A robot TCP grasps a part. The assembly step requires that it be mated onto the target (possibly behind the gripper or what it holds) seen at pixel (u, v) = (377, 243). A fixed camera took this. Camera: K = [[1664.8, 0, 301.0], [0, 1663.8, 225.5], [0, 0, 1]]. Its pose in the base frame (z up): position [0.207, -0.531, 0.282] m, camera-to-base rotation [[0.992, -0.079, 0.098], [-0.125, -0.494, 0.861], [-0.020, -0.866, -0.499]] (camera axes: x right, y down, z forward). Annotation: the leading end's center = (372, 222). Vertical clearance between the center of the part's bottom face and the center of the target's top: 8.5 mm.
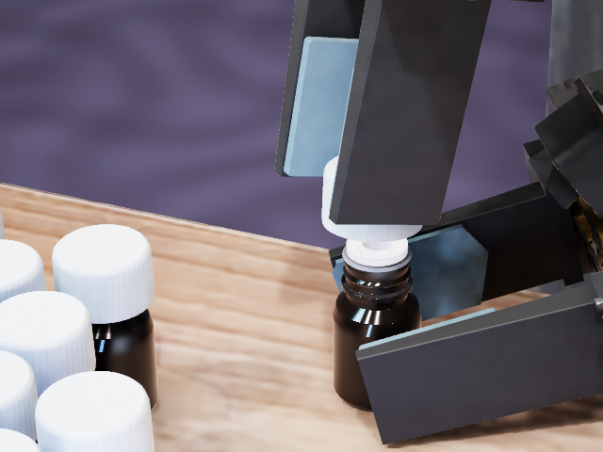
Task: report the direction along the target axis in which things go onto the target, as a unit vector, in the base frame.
[0.00, 0.00, -1.00]
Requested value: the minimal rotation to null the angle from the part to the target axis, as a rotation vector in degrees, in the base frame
[7, -3, 0]
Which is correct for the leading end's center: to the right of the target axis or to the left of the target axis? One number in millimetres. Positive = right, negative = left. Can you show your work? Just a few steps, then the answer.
Leading end at (372, 222), target at (377, 243)
Gap along the axis ≈ 8.5 mm
Pushed straight on, it lands at (372, 249)
Its miss has a component of 5.0 px left
Scale that way ≈ 3.67 px/mm
Offset = 5.0 / 3.67 = 1.4 mm
So: -1.4
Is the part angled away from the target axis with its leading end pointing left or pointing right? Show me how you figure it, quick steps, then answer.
Leading end at (372, 222)
10 mm back along its center line: (373, 187)
If it were straight, that would be at (372, 189)
The difference has a component of 1.3 px right
At about 3.75 px/mm, that's 1.3 / 3.75 = 0.3 mm
Its rear end leans asin(0.3 / 10) = 2° that way, so its leading end points left
So: left
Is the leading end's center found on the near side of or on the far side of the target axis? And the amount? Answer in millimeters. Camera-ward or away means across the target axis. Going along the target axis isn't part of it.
3.4 mm to the near side
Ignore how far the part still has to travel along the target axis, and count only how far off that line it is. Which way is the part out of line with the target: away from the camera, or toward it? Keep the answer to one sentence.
It is out of line toward the camera.
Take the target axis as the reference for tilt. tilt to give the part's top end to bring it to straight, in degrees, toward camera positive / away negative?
+7°
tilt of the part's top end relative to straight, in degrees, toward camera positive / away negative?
-7°
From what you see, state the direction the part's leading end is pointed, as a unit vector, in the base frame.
[-0.05, -0.12, -0.99]
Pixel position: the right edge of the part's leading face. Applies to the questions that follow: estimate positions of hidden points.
(422, 223)
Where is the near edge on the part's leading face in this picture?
(372, 242)
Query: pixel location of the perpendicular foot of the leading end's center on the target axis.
(377, 215)
